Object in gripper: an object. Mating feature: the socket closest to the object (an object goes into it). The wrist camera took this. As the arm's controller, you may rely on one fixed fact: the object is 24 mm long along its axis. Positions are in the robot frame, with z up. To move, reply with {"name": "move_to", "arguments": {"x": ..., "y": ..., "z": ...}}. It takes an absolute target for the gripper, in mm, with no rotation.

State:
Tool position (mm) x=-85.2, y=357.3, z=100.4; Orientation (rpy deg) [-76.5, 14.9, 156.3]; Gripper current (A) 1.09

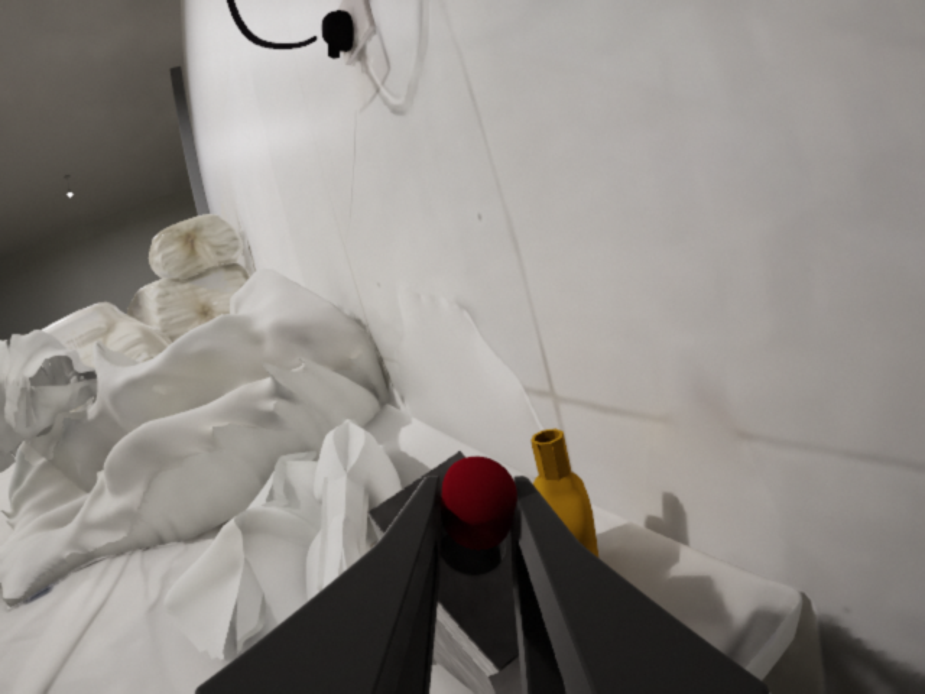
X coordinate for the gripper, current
-85.2
